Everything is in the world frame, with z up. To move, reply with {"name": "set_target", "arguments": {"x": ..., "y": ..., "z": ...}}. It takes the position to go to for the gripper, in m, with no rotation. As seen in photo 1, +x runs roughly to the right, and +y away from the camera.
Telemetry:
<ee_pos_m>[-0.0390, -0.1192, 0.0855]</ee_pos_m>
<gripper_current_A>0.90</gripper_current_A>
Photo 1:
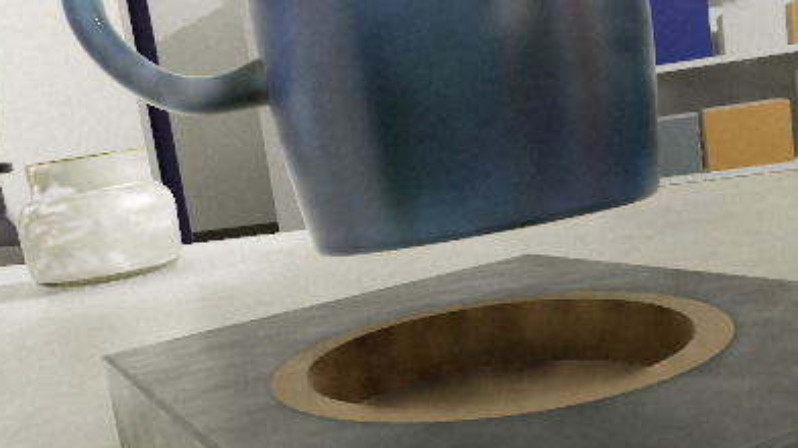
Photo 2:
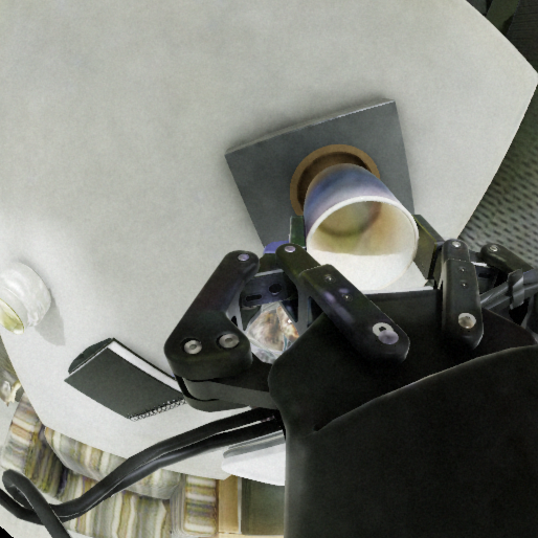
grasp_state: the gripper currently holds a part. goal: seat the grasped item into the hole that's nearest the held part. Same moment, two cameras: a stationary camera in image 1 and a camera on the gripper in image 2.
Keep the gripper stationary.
{"name": "set_target", "arguments": {"x": -0.0390, "y": -0.1192, "z": 0.0855}}
